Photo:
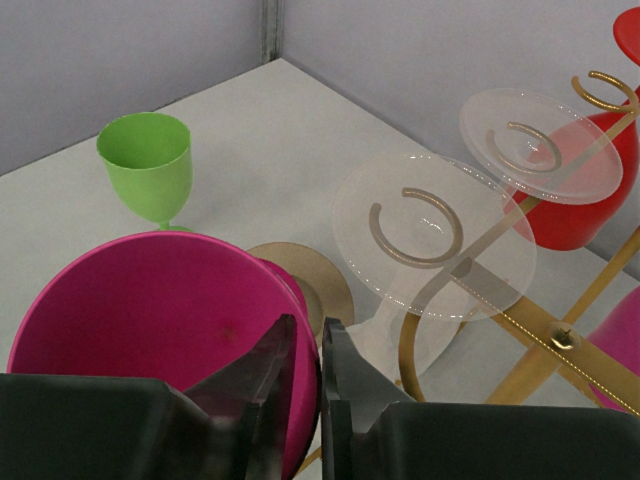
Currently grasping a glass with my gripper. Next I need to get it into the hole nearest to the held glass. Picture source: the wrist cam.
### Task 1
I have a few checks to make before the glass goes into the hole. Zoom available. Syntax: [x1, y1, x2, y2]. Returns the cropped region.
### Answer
[120, 210, 350, 440]
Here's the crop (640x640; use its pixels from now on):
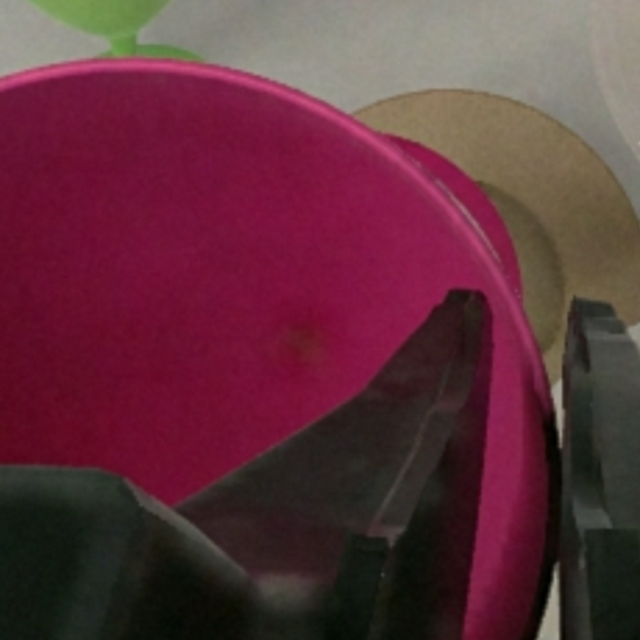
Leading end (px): (351, 301)
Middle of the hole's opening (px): (447, 293)
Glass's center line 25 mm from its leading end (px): (334, 314)
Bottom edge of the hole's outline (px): (446, 412)
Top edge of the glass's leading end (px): (352, 129)
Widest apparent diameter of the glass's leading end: 347 px
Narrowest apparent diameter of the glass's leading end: 340 px
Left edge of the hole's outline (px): (329, 293)
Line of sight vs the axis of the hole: 6°
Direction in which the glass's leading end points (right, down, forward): [-0.02, 0.06, 1.00]

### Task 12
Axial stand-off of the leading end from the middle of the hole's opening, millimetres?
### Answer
Can't tell exactly when looking along the axis: about 142 to 188 mm. A look from the side would help.
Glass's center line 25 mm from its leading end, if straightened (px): (333, 310)
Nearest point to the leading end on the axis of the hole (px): (398, 341)

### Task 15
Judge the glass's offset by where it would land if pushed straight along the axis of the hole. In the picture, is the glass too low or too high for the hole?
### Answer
It's too high in the picture.

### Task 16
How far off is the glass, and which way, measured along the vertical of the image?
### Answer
8.7 mm toward the top

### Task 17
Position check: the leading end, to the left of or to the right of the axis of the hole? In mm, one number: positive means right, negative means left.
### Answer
-10.6

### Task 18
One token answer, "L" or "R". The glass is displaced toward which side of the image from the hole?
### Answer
L

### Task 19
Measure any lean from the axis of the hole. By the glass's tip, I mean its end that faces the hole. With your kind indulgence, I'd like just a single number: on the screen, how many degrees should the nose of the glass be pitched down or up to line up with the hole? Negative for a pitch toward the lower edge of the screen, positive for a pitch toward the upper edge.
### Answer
-2°

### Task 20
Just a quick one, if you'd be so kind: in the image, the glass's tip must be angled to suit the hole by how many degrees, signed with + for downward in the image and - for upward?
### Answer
+2°
